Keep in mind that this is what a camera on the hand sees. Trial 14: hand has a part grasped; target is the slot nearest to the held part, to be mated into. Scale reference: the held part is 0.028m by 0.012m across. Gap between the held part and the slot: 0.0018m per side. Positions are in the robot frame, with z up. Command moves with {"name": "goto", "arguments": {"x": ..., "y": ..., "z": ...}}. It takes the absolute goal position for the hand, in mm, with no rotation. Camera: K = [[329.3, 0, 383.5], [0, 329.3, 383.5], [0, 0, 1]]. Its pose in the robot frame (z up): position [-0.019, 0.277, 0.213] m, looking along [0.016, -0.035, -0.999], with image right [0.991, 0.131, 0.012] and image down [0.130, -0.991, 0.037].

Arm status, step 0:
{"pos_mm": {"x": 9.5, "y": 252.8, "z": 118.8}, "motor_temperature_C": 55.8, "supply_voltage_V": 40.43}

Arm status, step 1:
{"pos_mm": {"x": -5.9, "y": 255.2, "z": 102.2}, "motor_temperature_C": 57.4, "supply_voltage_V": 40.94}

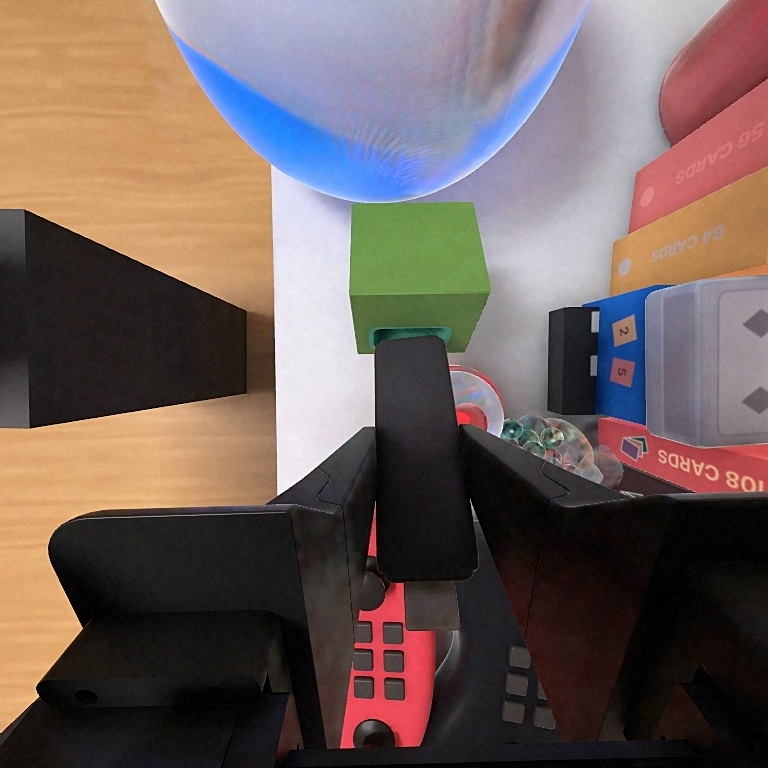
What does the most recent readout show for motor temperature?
57.4 C
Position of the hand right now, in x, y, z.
{"x": -5.9, "y": 255.2, "z": 102.2}
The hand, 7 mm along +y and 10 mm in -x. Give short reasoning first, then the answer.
Now at {"x": -5.9, "y": 255.2, "z": 102.2}
Move by {"x": -10.0, "y": 7.0, "z": 0.0}
x: -5.9 - 10.0 = -15.9
y: 255.2 + 7.0 = 262.2
z: 102.2 + 0.0 = 102.2
Answer: {"name": "goto", "arguments": {"x": -15.9, "y": 262.2, "z": 102.2}}
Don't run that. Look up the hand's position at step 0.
{"x": 9.5, "y": 252.8, "z": 118.8}
